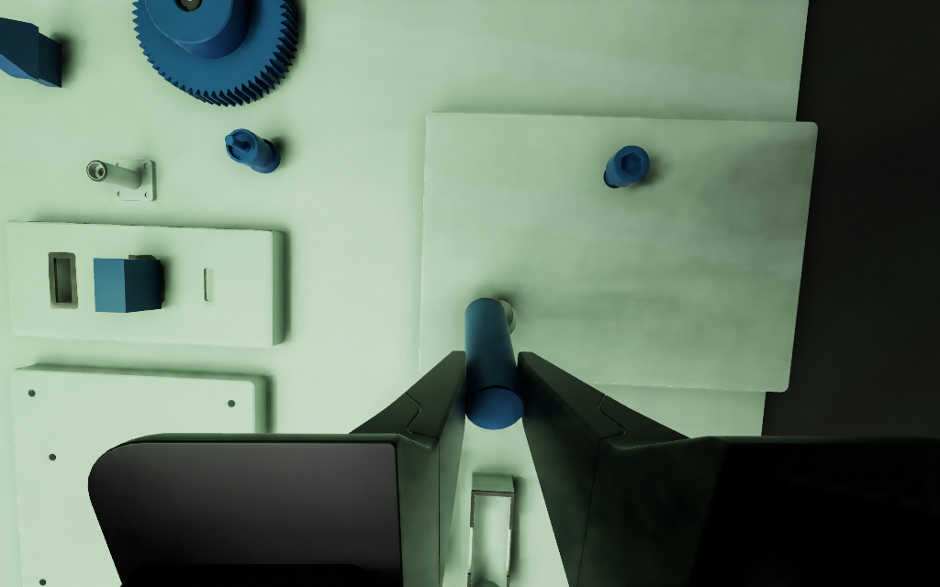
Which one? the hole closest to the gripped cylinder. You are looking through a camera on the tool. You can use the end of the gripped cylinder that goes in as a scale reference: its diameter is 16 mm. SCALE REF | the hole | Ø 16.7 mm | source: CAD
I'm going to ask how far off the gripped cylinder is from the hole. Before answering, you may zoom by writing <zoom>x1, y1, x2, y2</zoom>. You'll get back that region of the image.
<zoom>330, 260, 570, 500</zoom>
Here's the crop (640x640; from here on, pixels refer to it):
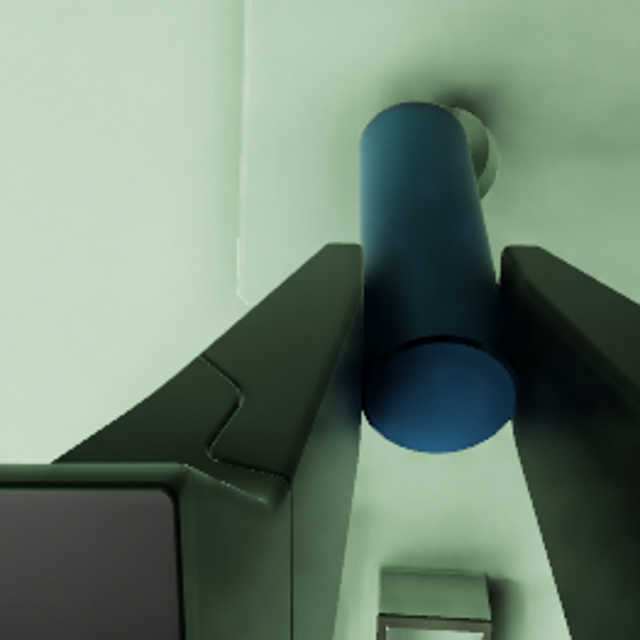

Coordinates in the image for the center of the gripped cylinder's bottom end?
(413, 148)

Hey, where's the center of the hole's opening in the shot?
(442, 160)

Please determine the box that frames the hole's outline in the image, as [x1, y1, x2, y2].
[387, 105, 497, 214]

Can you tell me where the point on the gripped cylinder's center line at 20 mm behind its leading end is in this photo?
(421, 227)

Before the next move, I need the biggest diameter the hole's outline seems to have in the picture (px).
111

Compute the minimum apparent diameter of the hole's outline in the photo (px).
109

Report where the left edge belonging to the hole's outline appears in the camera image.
(386, 160)

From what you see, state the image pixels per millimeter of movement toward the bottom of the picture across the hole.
6.5

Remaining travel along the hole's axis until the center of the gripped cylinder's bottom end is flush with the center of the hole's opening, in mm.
Unclear when looking along the axis: probably 1 to 16 mm. A look from the side would settle it.

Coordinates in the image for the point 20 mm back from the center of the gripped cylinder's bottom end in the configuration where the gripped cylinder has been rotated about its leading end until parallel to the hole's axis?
(415, 170)

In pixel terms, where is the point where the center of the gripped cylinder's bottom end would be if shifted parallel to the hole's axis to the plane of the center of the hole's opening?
(413, 143)

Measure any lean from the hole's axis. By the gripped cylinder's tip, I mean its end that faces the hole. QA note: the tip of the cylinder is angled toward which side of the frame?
Left

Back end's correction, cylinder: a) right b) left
b

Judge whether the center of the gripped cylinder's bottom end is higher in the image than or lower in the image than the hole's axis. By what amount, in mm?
3 mm higher

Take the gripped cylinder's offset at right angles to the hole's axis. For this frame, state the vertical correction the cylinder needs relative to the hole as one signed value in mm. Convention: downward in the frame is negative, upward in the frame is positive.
-3 mm

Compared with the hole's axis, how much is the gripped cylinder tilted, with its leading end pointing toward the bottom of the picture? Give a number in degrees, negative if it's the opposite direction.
-22

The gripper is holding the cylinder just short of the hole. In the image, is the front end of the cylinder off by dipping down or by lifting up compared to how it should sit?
up

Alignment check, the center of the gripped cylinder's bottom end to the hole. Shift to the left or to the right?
Right

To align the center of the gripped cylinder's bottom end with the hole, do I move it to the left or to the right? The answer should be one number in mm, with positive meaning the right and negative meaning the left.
4

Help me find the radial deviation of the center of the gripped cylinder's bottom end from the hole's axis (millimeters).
5
